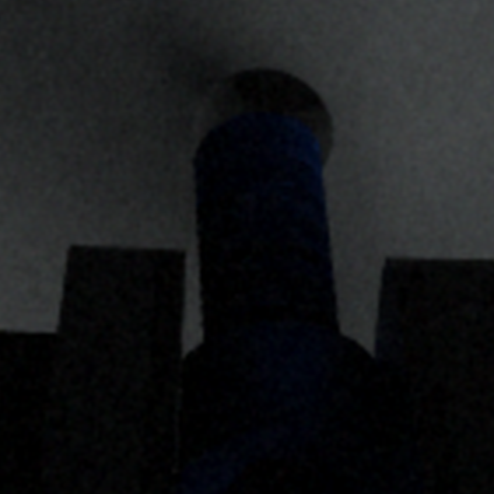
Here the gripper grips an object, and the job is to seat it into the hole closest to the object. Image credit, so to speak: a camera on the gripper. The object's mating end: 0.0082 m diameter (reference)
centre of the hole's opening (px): [263, 132]
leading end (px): [256, 155]
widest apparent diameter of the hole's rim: 134 px
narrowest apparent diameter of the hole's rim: 120 px
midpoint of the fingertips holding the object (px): [281, 455]
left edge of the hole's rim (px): [198, 116]
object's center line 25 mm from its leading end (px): [280, 455]
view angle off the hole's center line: 25°
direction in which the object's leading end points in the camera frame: [-0.01, -0.68, 0.73]
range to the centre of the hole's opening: 15.0 cm
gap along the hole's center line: 5 mm
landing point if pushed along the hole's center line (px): [264, 126]

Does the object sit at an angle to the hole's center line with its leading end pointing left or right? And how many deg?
left, 13°

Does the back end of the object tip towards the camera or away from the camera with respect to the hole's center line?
away

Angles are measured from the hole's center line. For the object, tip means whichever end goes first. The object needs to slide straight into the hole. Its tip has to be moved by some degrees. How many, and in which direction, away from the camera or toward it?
16 degrees, away from the camera.
